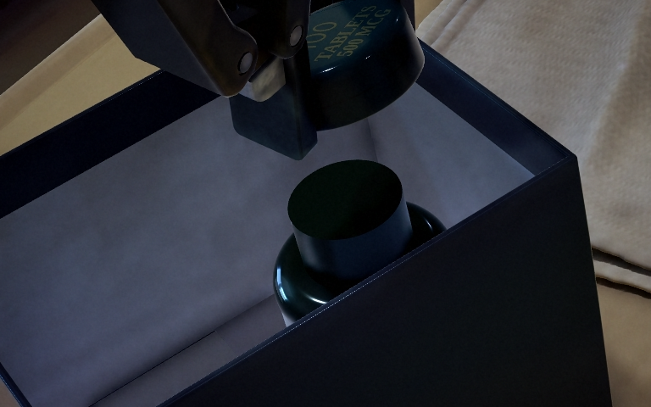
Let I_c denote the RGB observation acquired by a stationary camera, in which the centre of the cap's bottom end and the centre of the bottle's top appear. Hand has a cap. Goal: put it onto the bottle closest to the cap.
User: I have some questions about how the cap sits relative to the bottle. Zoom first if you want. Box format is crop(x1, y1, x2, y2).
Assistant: crop(220, 0, 580, 360)
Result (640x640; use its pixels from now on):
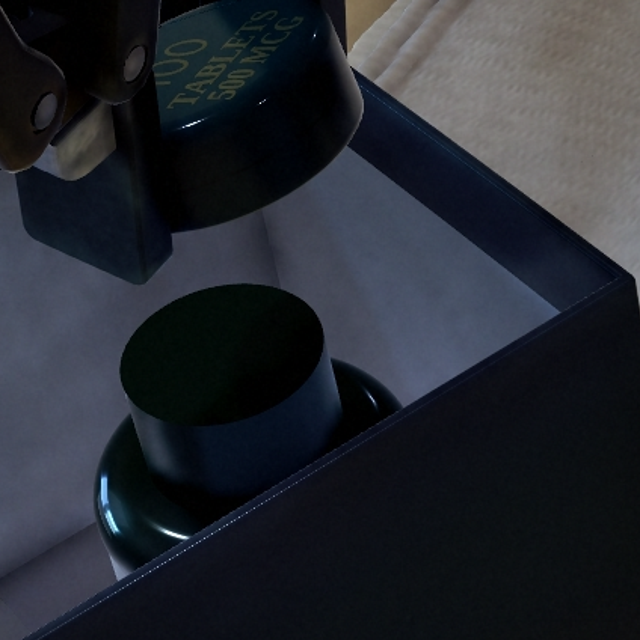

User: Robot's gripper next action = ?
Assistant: Tilt the cap's upper end 10° to the right and 11° toward the viewer, pivoting on its lower end. Move the cap 9.5 mm to the left and 5.5 mm toward the viewer. Then push it straight on.
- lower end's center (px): [236, 154]
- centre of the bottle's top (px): [221, 353]
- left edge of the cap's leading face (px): [110, 209]
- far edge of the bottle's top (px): [204, 287]
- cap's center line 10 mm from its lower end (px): [209, 96]
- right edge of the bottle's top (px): [323, 325]
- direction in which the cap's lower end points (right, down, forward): [0.39, 0.78, 0.48]
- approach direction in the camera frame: [0.21, 0.73, 0.65]
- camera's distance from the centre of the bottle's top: 44.4 cm
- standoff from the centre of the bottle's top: 30.7 mm
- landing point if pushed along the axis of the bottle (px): [277, 313]
